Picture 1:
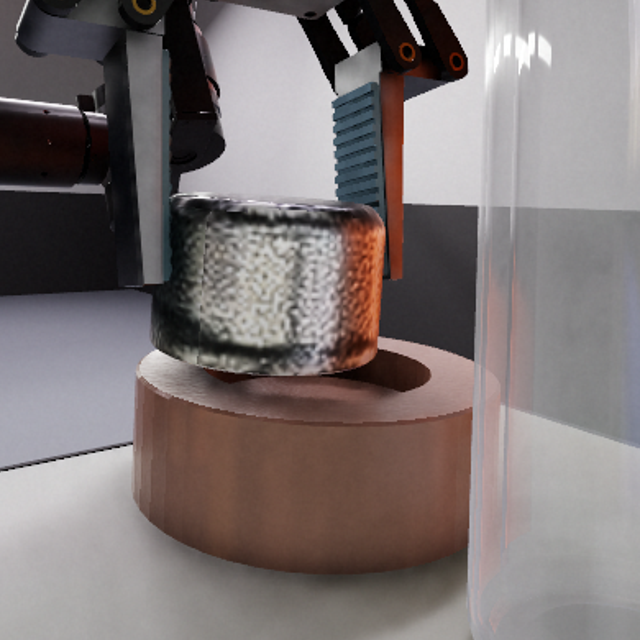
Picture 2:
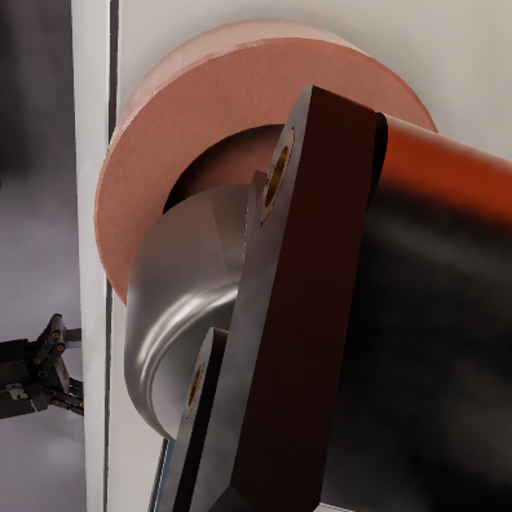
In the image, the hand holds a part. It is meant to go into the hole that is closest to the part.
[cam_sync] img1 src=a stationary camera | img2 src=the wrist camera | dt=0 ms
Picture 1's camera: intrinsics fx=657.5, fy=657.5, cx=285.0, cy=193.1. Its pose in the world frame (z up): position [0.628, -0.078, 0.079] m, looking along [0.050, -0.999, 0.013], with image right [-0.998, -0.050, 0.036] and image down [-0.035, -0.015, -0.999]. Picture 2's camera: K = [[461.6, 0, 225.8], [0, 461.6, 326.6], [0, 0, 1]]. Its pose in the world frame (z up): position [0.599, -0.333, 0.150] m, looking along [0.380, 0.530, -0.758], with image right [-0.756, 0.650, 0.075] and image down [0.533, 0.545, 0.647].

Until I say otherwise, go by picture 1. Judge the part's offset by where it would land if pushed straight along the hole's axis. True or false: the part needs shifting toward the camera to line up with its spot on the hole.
False
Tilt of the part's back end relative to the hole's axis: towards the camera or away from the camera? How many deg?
Towards, 2 degrees
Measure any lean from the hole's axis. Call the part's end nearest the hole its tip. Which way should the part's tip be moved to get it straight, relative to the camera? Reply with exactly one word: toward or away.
toward
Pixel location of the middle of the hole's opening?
(316, 364)
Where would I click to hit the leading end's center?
(263, 341)
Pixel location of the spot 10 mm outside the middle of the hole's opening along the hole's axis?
(317, 329)
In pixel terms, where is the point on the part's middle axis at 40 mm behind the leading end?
(273, 201)
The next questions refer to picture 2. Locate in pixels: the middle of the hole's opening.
(272, 240)
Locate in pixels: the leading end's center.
(238, 286)
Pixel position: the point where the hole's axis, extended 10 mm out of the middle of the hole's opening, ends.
(277, 258)
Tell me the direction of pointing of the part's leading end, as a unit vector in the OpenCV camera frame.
[-0.13, -0.65, 0.75]
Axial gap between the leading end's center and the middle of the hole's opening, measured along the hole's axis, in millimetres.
6.2 mm
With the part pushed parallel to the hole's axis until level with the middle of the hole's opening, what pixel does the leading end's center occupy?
(236, 274)
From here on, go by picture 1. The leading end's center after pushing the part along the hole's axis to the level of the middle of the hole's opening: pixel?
(262, 363)
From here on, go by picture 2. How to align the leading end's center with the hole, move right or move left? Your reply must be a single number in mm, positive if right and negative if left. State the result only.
12.4
